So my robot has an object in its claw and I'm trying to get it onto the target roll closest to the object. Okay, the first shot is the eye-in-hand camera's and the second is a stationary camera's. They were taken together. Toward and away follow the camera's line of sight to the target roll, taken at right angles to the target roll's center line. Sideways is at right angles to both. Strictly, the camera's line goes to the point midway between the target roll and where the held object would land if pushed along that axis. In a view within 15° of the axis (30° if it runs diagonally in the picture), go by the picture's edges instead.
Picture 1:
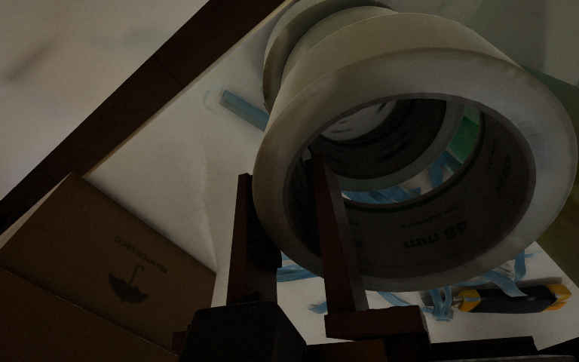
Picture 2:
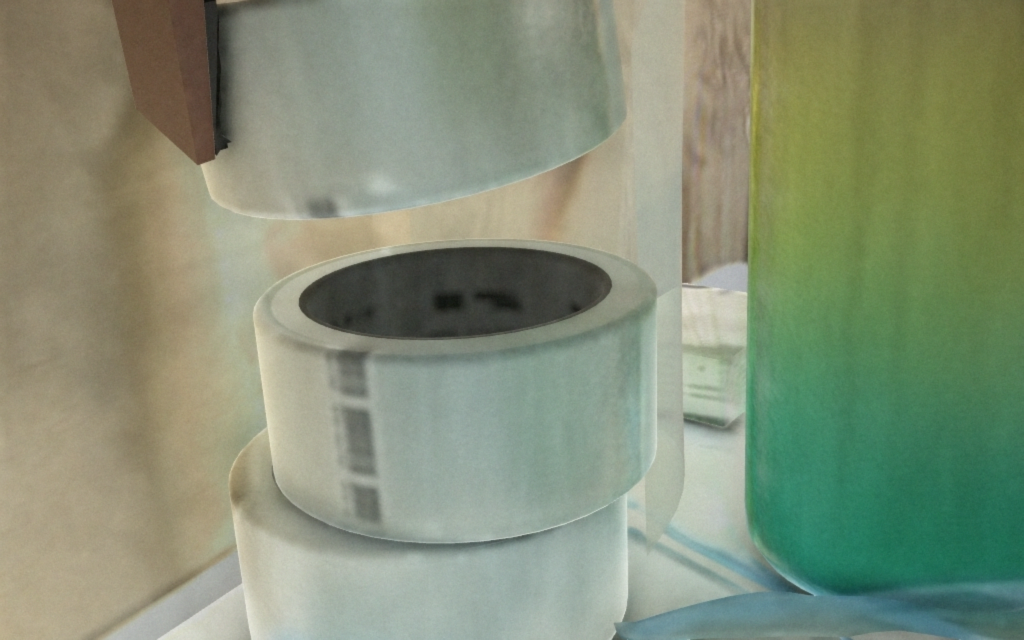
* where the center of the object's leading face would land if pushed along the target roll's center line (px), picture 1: [366, 108]
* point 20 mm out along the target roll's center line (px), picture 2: [450, 212]
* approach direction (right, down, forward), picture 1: [-0.04, -0.58, 0.82]

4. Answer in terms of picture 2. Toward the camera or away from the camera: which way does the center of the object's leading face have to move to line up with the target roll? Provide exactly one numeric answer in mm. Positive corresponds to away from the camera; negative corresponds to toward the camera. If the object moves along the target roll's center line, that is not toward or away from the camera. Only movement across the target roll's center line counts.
-6.0

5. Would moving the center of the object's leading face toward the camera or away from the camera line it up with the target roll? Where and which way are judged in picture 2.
toward
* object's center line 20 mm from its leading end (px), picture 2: [403, 68]
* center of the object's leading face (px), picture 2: [419, 146]
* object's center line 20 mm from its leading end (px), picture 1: [390, 163]
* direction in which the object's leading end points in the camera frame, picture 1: [0.11, -0.61, 0.79]
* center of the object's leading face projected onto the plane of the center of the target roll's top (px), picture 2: [429, 282]
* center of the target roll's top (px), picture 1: [373, 120]
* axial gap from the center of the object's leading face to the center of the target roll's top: 36.5 mm
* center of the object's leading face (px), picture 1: [384, 139]

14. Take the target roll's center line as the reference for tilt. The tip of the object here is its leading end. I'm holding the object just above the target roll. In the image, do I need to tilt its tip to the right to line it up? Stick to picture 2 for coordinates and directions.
No

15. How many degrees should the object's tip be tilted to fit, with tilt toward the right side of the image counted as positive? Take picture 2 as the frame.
-8°

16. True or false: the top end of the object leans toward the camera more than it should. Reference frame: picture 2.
True

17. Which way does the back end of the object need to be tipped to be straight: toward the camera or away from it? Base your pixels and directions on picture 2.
The back end needs to be tipped away from the camera.
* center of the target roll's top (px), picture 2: [455, 286]
